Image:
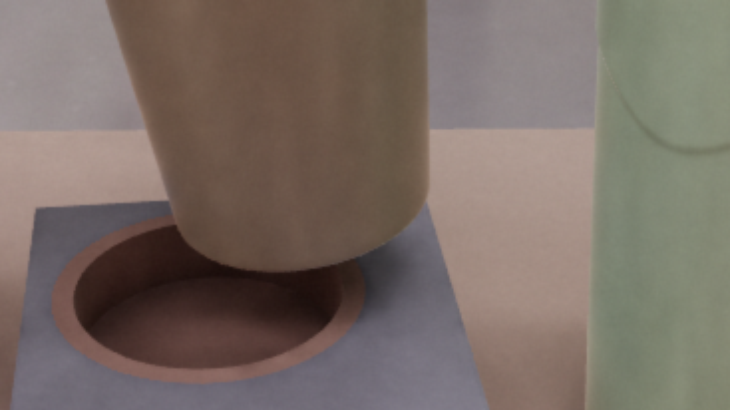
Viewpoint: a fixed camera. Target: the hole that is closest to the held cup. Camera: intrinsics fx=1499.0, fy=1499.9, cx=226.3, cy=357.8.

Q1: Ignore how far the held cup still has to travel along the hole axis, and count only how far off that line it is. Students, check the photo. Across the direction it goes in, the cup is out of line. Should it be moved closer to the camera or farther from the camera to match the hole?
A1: Closer

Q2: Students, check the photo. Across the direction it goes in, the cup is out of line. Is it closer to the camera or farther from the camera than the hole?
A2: Farther

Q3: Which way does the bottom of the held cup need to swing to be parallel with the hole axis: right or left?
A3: left

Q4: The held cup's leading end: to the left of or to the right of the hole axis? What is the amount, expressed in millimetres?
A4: 25.5 mm right

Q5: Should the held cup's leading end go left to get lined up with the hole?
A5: yes

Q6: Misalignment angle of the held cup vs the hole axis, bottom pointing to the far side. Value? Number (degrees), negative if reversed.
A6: 2

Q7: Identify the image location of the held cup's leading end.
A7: [301, 200]

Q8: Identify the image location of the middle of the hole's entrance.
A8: [207, 289]

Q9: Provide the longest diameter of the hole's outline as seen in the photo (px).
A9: 270

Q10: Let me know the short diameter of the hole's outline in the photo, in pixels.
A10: 148

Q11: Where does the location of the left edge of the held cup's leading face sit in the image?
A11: [177, 219]

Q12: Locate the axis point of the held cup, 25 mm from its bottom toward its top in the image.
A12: [288, 116]

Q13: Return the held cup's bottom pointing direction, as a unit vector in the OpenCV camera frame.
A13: [0.17, 0.78, 0.61]

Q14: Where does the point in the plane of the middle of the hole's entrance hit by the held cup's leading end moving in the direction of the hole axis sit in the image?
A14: [303, 265]
